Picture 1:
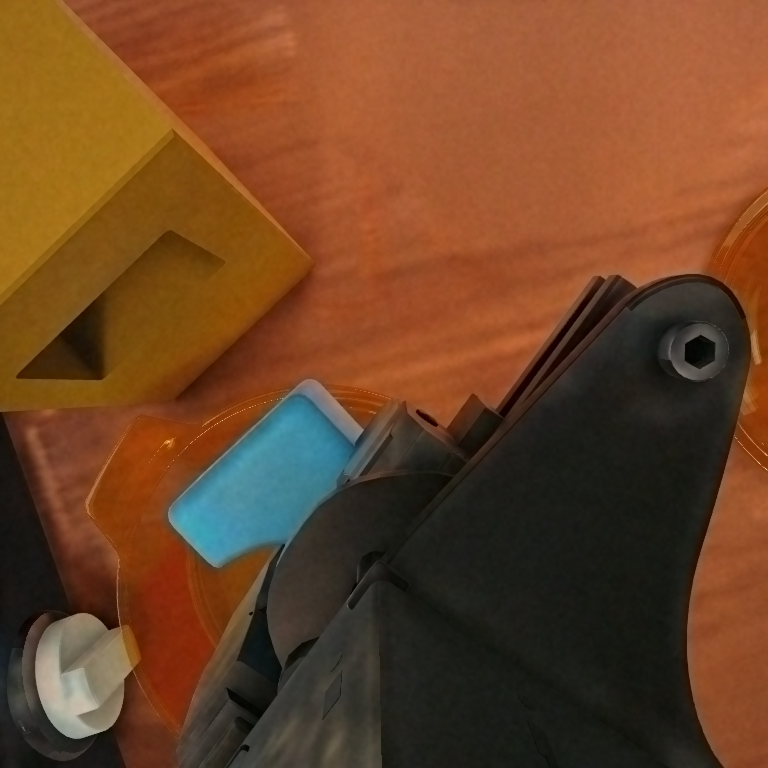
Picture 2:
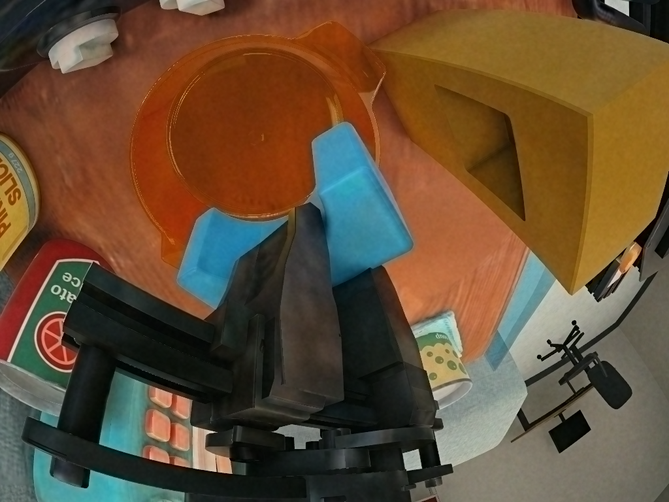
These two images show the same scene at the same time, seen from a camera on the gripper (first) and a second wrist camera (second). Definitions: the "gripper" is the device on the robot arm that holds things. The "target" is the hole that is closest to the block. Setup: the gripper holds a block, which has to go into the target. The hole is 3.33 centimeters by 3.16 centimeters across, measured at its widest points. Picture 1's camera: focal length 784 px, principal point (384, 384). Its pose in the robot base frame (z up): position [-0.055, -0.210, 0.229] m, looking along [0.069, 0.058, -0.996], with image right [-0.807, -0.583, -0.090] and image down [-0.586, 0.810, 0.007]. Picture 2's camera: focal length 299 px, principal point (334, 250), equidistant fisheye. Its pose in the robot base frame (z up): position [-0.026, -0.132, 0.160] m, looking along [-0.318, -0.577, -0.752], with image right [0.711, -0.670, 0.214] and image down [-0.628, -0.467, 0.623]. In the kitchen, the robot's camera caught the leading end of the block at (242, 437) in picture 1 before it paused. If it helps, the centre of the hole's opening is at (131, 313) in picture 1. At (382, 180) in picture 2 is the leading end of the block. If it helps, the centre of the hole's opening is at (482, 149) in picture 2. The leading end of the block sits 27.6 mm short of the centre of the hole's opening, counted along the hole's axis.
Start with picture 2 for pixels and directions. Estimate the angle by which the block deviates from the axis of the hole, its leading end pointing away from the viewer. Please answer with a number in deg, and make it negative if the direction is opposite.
-6
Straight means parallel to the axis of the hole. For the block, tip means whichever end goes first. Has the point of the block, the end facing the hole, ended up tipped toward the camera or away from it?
Toward the camera
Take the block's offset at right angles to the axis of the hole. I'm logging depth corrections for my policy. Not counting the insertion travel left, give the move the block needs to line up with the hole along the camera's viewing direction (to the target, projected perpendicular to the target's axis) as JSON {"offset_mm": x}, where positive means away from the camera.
{"offset_mm": -6.0}
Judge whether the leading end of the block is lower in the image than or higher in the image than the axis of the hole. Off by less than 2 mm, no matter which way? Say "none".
Higher
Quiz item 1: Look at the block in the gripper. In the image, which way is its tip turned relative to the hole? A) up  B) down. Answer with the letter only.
B
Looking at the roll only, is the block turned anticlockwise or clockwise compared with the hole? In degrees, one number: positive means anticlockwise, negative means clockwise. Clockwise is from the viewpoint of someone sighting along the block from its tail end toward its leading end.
0
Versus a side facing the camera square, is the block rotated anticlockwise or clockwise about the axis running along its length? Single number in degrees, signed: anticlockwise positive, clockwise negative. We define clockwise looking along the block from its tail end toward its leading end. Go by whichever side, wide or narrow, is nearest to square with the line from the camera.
-35
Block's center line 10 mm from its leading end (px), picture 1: (280, 477)
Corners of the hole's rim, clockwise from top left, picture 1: (12, 378), (168, 228), (226, 261), (102, 380)
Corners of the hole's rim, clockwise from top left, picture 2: (433, 83), (509, 115), (525, 223), (465, 170)
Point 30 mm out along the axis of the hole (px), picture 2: (390, 207)
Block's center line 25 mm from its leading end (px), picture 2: (307, 221)
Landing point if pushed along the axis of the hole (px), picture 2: (461, 131)
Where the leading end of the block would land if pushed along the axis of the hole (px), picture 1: (142, 326)
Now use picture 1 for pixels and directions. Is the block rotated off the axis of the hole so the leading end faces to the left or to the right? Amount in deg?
2° left
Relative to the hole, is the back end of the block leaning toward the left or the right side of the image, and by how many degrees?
Toward the right side, 2 degrees
